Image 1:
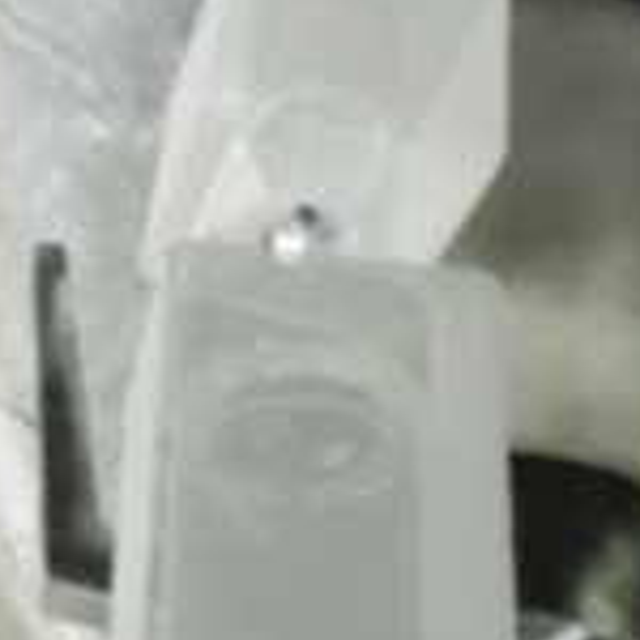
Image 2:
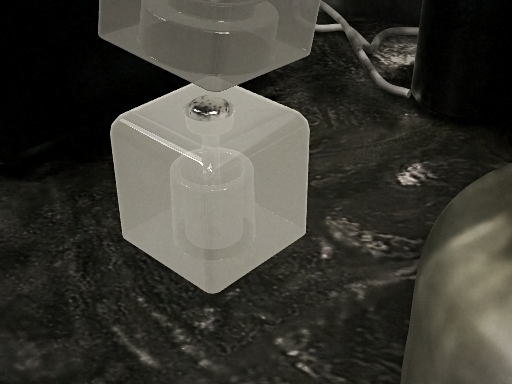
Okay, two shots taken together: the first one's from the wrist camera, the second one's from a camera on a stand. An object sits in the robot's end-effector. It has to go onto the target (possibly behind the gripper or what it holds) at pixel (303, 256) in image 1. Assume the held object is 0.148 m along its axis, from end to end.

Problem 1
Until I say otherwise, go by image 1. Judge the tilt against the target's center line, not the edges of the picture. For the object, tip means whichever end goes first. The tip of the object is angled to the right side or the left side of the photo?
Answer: It is angled to the left side.
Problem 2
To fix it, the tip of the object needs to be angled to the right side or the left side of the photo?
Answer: It needs to be angled to the right side.
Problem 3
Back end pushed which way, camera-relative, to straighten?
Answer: Toward the camera.
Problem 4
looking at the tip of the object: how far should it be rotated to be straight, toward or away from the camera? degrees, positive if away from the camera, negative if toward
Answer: +7°
